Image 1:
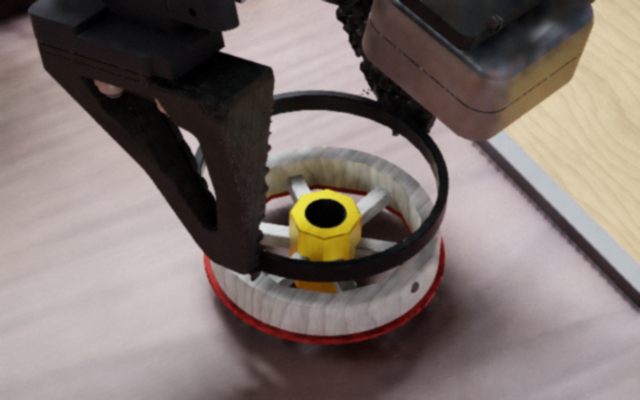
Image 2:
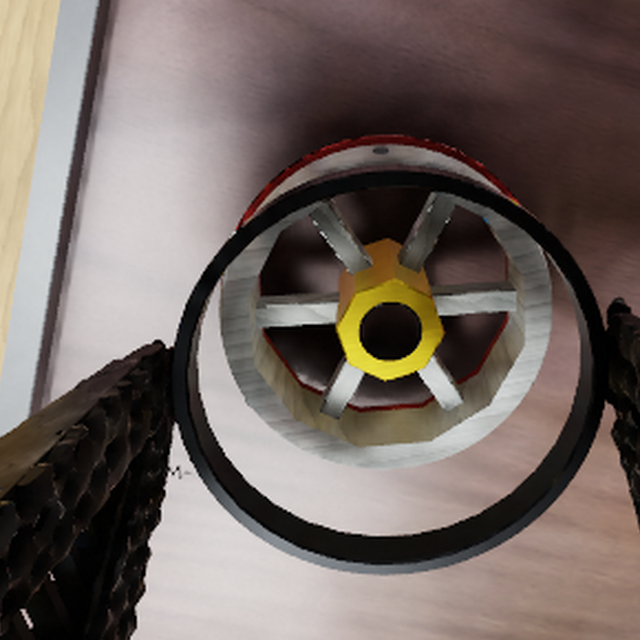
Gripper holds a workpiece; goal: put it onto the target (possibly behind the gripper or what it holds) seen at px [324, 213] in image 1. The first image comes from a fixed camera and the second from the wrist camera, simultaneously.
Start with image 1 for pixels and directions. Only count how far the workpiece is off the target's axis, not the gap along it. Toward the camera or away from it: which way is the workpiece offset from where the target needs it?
Away
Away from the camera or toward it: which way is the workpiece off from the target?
away
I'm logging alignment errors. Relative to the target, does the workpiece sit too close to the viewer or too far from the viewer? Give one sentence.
It sits too far from the viewer.
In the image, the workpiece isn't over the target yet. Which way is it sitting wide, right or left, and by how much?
Left, 1.7 mm
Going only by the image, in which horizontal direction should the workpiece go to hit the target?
Rightward
